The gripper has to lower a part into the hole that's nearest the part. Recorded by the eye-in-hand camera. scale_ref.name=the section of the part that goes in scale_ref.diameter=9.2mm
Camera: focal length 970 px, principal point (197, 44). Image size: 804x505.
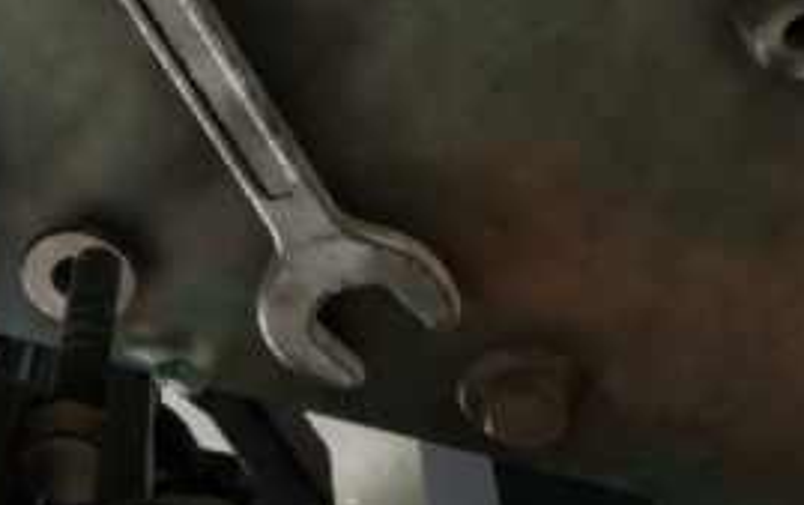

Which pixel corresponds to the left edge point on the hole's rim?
(51, 270)

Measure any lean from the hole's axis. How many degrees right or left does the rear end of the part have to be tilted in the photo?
5° left.

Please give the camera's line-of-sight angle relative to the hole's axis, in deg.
42

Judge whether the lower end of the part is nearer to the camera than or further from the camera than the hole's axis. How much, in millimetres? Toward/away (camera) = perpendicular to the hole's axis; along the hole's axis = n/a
7.7 mm nearer

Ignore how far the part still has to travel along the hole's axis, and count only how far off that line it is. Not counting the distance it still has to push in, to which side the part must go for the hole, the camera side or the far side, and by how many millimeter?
To the far side, 7.7 mm.

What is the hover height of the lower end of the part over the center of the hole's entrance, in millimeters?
2.7

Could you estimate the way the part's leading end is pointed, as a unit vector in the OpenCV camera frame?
[0.02, -0.46, 0.89]

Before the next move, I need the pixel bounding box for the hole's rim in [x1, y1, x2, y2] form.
[51, 256, 107, 301]

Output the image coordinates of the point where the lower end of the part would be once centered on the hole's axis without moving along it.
(76, 288)

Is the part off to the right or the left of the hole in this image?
The right

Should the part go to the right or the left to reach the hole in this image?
The left

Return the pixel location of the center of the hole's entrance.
(79, 279)

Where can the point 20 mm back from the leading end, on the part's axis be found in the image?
(86, 339)

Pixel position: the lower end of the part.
(98, 263)

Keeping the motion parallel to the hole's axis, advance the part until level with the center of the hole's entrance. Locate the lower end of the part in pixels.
(101, 254)
